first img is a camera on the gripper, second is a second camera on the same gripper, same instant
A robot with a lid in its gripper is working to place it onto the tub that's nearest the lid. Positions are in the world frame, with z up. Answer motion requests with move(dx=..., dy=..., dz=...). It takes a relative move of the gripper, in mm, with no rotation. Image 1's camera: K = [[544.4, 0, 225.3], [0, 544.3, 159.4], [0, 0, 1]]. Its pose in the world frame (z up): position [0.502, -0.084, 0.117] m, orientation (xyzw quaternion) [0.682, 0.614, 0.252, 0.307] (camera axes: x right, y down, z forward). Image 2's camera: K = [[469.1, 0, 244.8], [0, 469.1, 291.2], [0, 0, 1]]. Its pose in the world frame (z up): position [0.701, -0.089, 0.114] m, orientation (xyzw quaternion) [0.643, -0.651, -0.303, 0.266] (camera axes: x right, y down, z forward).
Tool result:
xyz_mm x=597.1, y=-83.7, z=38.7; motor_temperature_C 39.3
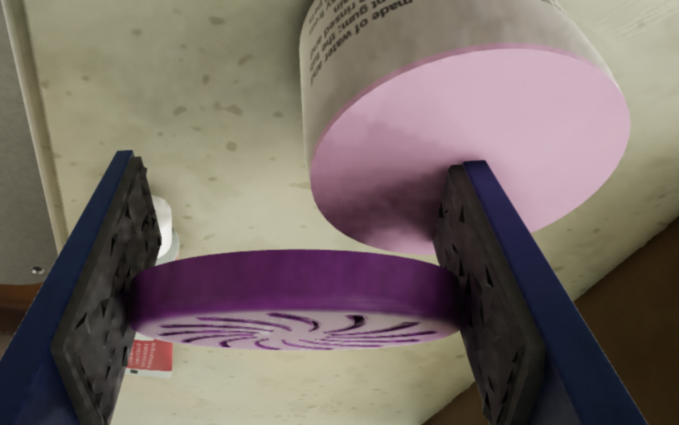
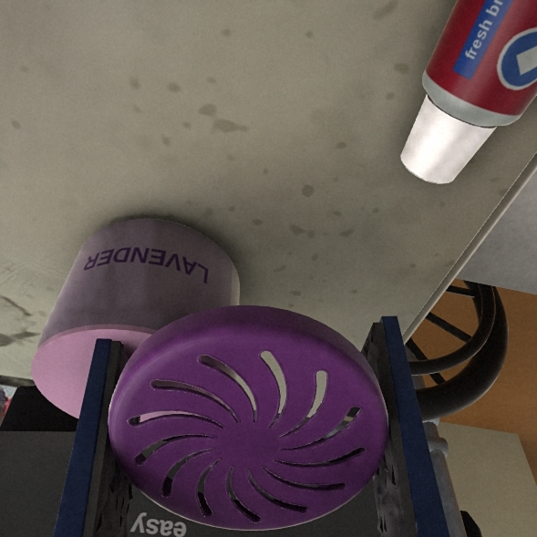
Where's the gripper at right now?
x=597.1, y=-83.7, z=38.7
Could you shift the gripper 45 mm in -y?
move(dx=0.0, dy=-45.0, dz=0.0)
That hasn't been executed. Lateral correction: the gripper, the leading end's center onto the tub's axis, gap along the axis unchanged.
move(dx=-15.1, dy=33.5, dz=0.0)
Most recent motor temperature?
39.3 C
